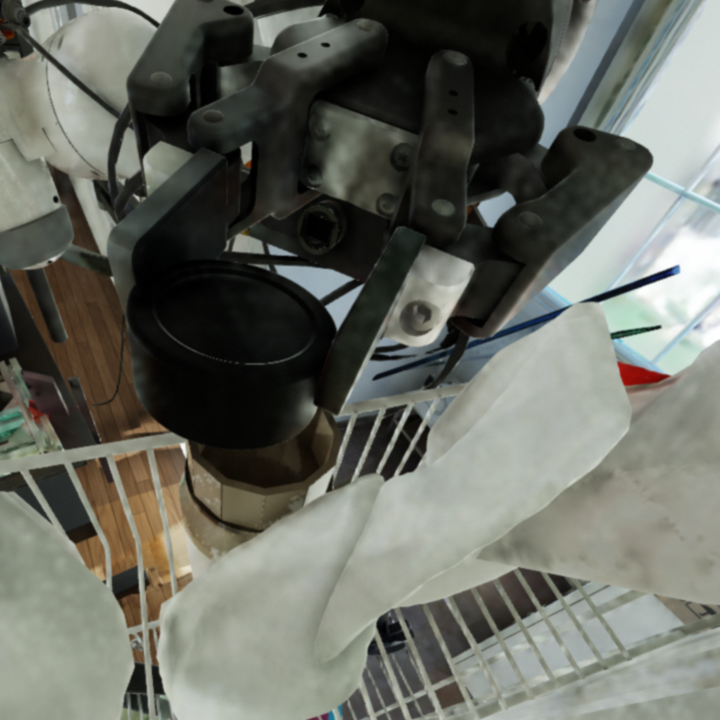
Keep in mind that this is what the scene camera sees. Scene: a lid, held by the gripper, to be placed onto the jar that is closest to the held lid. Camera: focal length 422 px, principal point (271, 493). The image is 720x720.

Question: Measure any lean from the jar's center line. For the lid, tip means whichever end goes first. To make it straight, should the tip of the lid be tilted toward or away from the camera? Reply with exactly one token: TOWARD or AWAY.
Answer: AWAY
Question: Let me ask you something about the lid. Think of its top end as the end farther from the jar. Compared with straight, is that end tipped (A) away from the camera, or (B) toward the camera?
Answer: A
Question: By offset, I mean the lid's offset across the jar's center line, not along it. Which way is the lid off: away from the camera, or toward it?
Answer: away
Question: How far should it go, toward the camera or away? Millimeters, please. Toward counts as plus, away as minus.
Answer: +8.5 mm
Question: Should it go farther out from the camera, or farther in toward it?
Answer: Farther in toward the camera, 8.5 mm.
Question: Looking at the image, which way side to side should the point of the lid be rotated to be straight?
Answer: Right
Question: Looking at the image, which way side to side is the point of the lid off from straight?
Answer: Left
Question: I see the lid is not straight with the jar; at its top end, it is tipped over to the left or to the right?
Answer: It is tipped to the right.
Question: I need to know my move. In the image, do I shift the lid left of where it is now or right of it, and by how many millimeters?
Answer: Right of it, 9.5 mm
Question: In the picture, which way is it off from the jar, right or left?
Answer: left
